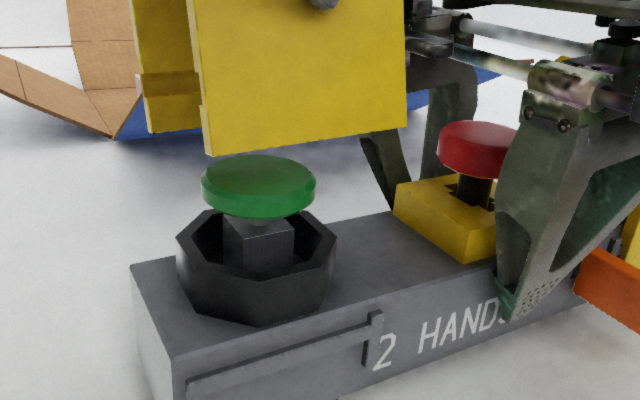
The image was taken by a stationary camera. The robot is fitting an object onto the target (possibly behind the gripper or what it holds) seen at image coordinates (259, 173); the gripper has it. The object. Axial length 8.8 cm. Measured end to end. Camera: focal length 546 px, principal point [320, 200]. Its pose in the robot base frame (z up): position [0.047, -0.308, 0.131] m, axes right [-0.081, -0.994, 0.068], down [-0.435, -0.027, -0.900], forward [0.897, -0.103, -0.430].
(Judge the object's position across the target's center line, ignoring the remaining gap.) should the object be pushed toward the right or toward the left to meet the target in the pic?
toward the left

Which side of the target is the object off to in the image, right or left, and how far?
Right, 1.5 mm

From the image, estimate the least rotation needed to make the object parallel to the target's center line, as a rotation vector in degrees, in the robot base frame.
[7, -11, 0]

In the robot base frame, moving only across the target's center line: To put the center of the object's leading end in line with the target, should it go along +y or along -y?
+y

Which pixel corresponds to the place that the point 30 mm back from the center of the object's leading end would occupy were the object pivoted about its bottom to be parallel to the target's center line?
[269, 13]

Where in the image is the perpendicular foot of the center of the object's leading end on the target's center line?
[260, 130]

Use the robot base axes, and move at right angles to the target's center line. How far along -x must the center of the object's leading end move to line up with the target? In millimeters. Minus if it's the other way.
0.8

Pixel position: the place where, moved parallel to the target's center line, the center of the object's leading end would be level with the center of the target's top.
[264, 172]

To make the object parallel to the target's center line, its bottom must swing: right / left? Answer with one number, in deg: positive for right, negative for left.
-7

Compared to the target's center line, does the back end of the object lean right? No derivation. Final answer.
No

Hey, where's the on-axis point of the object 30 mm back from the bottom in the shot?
[254, 13]

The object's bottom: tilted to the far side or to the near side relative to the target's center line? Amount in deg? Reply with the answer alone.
Near side, 11°

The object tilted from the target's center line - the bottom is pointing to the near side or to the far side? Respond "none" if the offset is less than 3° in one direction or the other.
Near side

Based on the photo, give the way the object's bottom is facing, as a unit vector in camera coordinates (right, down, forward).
[0.07, 0.96, 0.26]

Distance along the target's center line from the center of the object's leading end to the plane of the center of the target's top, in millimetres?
12.5 mm

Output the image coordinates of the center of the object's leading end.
[266, 129]

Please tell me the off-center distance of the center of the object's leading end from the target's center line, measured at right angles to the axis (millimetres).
1.7 mm
